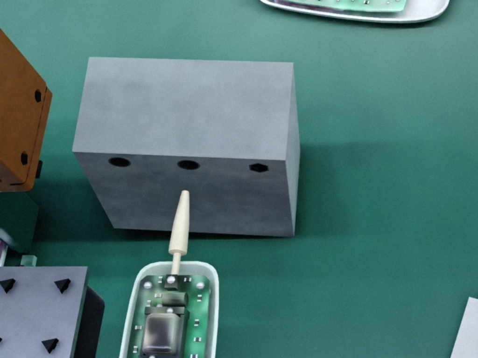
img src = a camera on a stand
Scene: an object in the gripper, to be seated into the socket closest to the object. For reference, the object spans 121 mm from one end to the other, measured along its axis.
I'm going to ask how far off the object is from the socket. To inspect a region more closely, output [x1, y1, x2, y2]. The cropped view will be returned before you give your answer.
[120, 140, 270, 290]
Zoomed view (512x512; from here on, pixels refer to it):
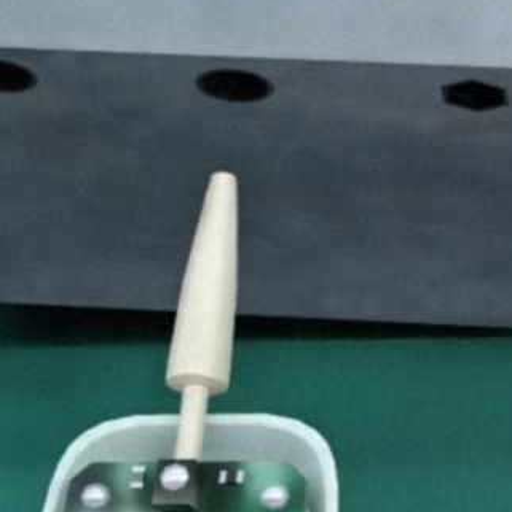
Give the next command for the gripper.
Shift the object 2.0 mm to the near side. Then guide it straight in.
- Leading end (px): (223, 177)
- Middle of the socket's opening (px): (234, 85)
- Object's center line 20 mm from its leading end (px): (201, 345)
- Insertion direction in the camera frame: [0.09, -0.90, 0.42]
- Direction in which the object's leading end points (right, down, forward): [0.10, -0.90, 0.42]
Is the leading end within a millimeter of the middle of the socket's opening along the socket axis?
No
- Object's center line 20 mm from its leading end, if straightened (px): (202, 345)
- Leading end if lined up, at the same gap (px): (224, 170)
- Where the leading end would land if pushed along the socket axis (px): (234, 93)
